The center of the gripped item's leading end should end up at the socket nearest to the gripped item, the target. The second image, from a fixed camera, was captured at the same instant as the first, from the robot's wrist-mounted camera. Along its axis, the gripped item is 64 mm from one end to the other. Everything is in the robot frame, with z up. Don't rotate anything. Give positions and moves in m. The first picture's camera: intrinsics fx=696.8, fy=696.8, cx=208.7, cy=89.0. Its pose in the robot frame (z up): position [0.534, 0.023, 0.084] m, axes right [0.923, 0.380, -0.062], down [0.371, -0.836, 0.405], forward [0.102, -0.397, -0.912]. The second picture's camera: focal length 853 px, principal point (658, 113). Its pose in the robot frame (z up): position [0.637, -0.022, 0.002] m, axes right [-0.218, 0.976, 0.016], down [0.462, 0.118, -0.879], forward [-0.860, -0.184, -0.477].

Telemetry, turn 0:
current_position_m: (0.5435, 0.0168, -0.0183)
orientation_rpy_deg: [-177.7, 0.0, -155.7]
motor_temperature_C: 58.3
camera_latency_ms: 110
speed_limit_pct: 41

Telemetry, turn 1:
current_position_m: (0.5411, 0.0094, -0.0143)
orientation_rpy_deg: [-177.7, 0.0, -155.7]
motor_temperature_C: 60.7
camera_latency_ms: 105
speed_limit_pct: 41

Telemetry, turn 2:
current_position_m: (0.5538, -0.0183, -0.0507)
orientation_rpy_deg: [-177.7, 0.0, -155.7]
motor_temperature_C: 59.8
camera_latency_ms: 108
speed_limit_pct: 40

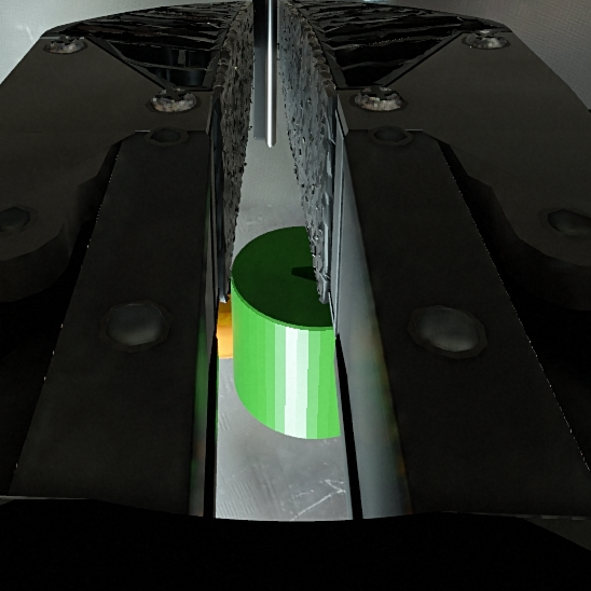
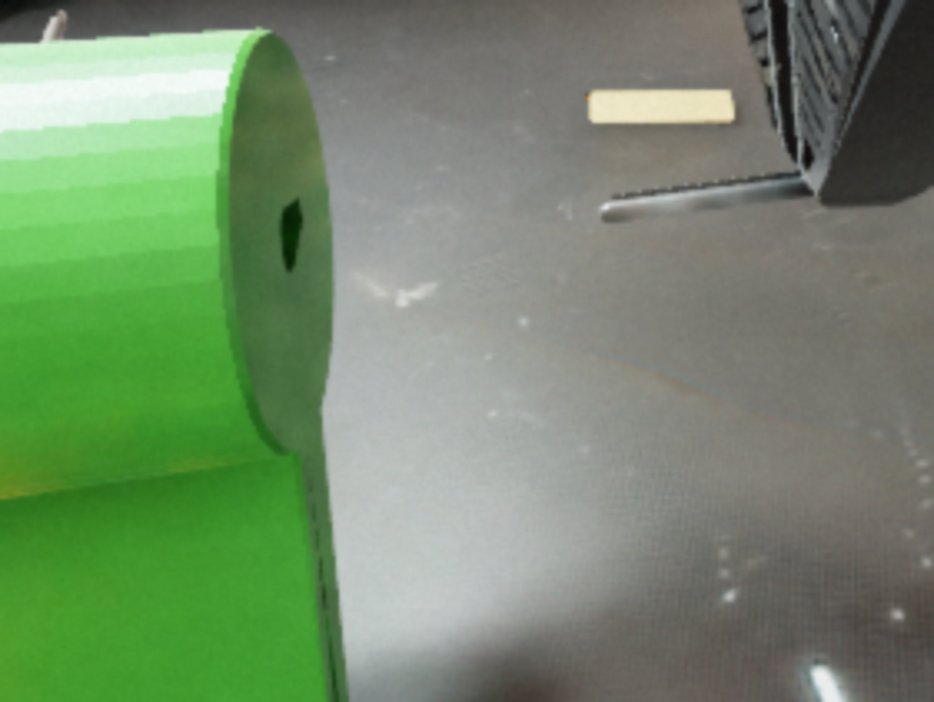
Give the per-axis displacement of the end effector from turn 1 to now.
(0.0127, -0.0277, -0.0364)
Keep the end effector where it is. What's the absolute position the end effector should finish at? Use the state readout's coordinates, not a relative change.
(0.5538, -0.0183, -0.0507)
